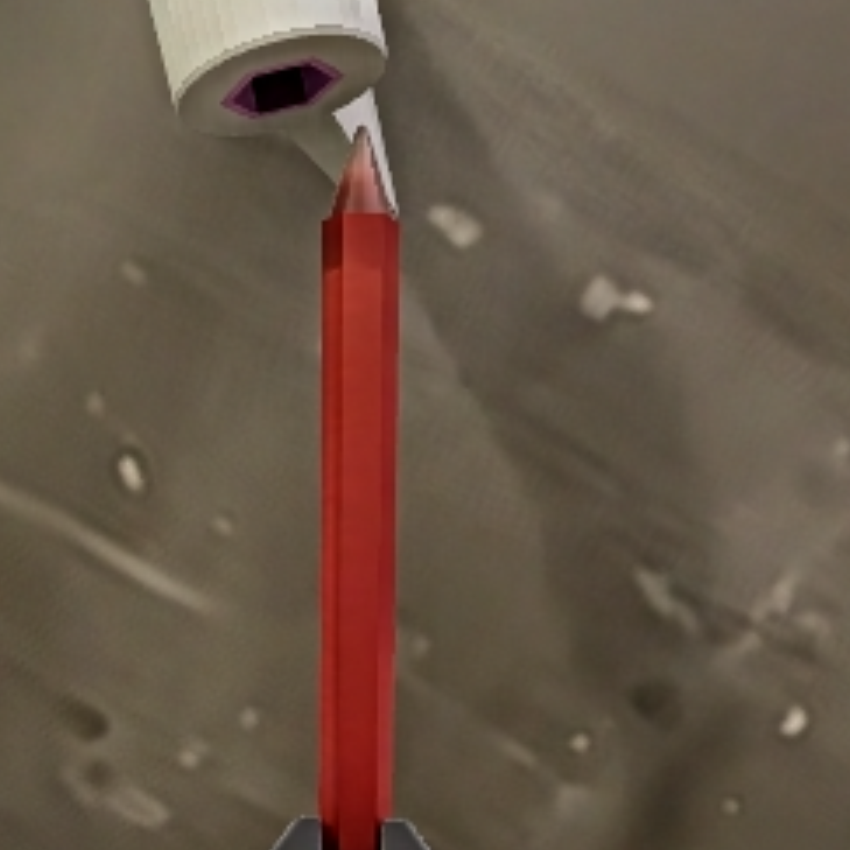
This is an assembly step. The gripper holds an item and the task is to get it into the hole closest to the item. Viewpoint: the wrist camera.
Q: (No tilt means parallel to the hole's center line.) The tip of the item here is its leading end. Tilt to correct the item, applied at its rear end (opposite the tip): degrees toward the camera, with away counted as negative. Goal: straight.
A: -2.2°

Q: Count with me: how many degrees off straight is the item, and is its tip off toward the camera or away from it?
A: 2.2 degrees, away from the camera.

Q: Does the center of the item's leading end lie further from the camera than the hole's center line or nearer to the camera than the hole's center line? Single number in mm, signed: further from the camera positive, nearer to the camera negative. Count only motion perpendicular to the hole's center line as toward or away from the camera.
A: 7.1

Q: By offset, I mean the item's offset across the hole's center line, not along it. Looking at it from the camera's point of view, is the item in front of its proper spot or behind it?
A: behind

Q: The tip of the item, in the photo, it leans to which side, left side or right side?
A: right

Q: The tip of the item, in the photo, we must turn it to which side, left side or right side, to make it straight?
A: left

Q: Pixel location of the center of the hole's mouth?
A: [282, 90]

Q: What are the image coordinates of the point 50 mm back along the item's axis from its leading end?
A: [357, 593]

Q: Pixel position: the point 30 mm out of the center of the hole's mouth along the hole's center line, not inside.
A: [350, 393]

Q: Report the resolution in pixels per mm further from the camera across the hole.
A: 4.1

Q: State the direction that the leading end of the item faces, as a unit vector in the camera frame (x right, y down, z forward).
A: [0.01, -0.99, -0.13]

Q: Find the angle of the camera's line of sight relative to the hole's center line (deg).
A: 69.1°

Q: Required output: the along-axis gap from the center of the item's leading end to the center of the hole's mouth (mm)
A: 2.6 mm

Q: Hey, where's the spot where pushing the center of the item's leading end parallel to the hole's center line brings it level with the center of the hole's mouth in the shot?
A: [356, 97]
